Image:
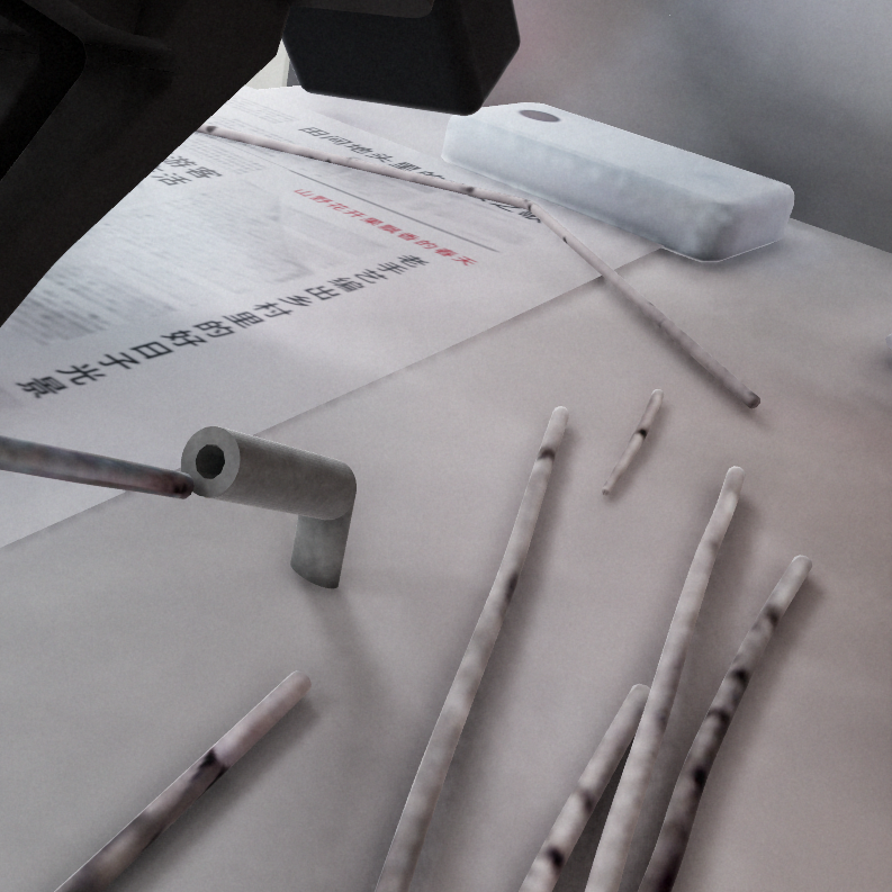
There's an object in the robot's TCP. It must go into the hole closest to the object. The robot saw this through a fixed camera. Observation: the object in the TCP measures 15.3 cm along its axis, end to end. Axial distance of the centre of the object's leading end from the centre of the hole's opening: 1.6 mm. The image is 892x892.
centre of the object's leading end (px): (183, 486)
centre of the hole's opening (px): (210, 461)
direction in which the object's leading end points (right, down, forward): [0.48, 0.14, 0.87]
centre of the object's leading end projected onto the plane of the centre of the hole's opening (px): (188, 487)
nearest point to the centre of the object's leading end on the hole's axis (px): (204, 460)
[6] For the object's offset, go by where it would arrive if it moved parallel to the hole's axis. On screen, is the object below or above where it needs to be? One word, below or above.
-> below
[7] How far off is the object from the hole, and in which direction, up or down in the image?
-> 5.3 mm down
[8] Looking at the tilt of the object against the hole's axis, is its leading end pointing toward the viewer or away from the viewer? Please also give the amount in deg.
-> 1 deg away
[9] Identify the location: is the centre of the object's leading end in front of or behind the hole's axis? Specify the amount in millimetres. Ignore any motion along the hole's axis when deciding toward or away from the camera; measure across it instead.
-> 3.4 mm behind
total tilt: 1 deg
